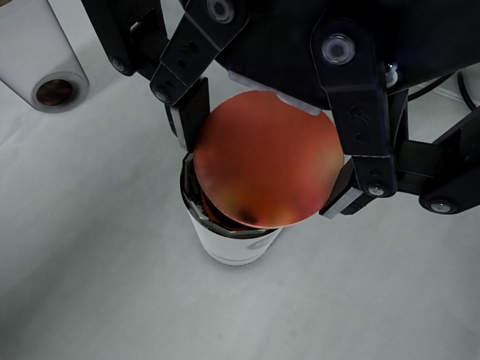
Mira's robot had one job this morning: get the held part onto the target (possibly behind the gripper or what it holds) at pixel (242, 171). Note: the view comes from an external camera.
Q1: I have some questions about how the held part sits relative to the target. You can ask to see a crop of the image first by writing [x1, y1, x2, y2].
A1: [150, 50, 400, 300]
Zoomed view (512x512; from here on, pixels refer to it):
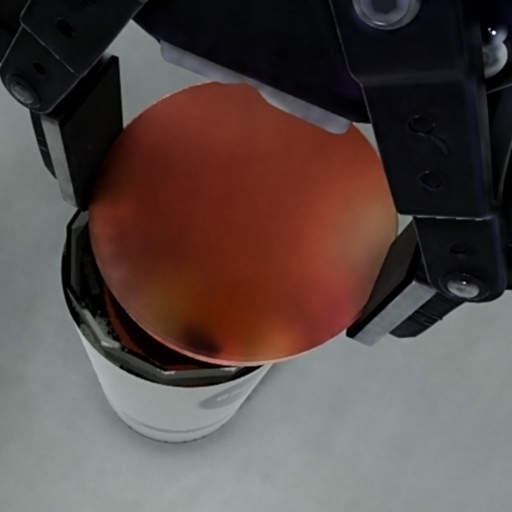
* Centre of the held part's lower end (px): (239, 222)
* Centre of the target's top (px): (189, 248)
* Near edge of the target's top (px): (162, 369)
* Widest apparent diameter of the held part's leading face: 287 px
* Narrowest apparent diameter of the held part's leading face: 263 px
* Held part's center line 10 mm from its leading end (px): (242, 206)
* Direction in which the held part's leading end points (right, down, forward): [0.02, 0.32, 0.95]
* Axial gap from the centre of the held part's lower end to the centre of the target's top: 8.0 mm
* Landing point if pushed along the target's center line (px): (235, 236)
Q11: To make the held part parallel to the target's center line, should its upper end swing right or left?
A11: Right
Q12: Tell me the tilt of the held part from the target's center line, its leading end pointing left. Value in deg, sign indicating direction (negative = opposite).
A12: -2.8
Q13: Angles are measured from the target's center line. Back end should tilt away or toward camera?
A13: away
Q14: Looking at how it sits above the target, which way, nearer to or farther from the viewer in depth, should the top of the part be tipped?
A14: Away from the viewer
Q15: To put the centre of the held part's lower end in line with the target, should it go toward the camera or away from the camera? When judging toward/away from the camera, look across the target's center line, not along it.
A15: Toward
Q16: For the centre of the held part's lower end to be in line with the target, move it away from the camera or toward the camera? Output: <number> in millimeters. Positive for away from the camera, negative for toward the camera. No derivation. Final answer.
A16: -6.5
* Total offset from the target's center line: 13.3 mm
